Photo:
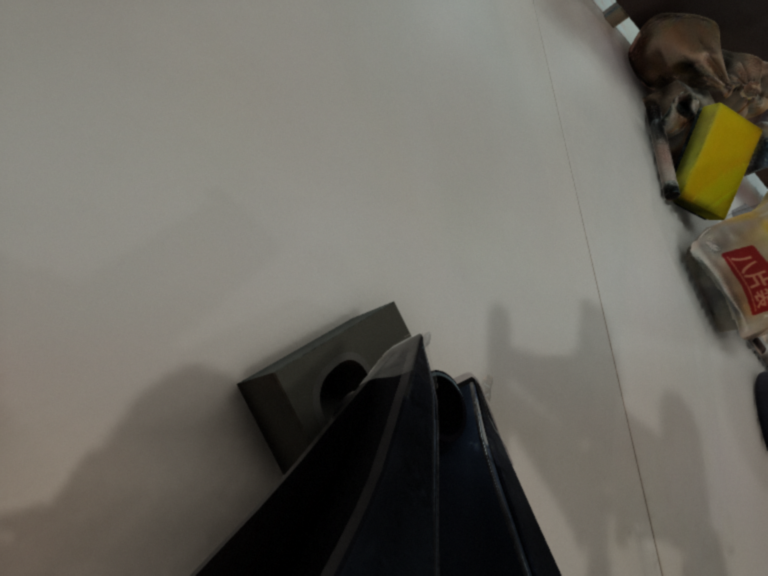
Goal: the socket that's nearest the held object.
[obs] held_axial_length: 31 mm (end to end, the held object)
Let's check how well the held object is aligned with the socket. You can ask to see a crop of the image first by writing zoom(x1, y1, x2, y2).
zoom(250, 306, 520, 576)
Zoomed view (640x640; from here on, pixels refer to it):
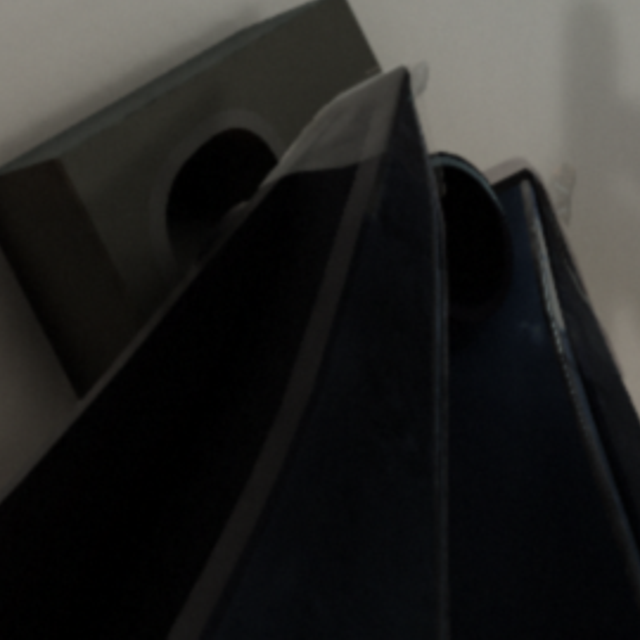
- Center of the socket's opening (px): (236, 211)
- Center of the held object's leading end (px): (247, 281)
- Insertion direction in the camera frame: [-0.62, 0.28, 0.73]
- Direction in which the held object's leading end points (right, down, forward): [-0.66, 0.37, 0.66]
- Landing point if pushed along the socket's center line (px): (211, 285)
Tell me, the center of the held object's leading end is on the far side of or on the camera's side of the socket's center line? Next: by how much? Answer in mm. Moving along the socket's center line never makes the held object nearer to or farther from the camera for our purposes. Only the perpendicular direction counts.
Camera's side, 4 mm
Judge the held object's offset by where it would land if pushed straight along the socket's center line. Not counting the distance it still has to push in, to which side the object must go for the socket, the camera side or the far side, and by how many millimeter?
To the far side, 4 mm.
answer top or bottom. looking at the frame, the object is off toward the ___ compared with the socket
bottom
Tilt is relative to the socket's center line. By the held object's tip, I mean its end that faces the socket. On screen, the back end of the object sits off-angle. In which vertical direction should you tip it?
Down
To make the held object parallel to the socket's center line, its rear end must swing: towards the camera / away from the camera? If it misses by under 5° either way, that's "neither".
neither
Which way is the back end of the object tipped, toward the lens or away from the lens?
Away from the lens
